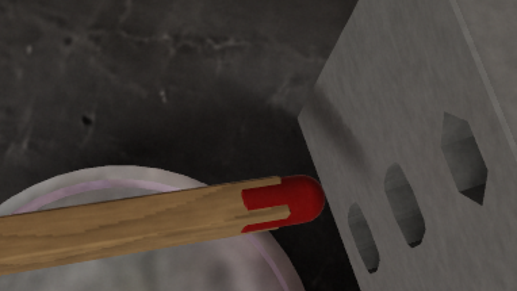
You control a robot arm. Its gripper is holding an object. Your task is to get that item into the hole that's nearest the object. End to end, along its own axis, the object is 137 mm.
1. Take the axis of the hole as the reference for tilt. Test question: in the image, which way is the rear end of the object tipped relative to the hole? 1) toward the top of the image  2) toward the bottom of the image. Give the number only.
1
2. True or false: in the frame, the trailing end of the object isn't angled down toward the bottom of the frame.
True
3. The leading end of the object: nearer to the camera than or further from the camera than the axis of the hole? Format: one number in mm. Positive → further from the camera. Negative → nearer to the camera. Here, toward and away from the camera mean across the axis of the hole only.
3
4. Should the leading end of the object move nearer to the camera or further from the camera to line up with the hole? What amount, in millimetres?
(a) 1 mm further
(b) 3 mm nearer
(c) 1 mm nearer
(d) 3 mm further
b
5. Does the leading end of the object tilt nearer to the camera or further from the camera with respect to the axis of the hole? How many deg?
Further, 12°
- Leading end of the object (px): [322, 195]
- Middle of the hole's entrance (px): [403, 205]
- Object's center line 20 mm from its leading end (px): [196, 215]
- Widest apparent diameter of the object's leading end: 39 px
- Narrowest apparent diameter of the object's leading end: 17 px
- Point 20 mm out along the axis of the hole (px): [278, 247]
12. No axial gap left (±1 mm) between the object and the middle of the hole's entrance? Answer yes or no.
No
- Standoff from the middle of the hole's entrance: 11 mm
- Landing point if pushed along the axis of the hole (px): [387, 174]
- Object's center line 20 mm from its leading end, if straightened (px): [196, 236]
